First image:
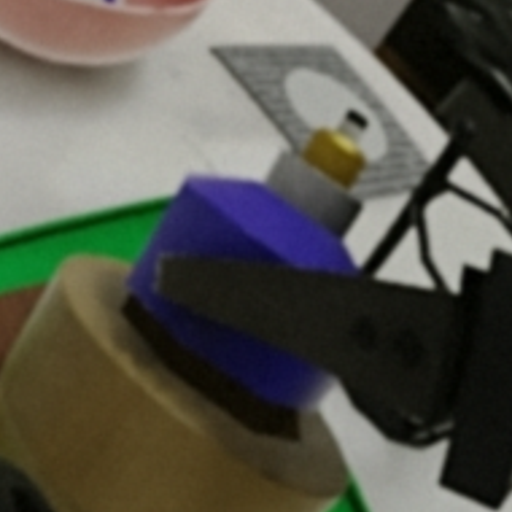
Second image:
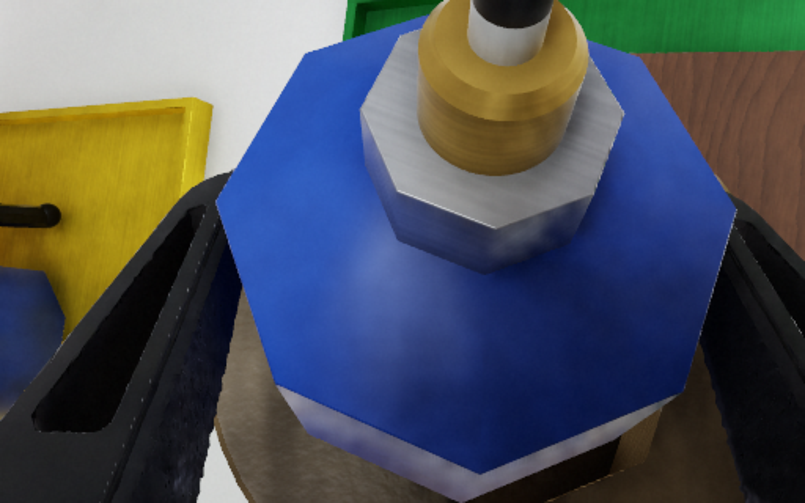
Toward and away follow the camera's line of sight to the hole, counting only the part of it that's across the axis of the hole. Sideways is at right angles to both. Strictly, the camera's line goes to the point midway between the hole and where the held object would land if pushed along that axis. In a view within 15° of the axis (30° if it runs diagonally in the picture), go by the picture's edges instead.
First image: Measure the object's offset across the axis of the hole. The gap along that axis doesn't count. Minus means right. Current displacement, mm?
2.9 mm
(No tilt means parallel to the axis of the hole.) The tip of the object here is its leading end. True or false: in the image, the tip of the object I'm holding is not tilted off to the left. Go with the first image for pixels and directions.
True
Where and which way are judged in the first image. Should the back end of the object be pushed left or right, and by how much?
Right, 2°
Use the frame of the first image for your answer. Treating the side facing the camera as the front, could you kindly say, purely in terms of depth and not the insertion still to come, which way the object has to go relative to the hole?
Toward the back
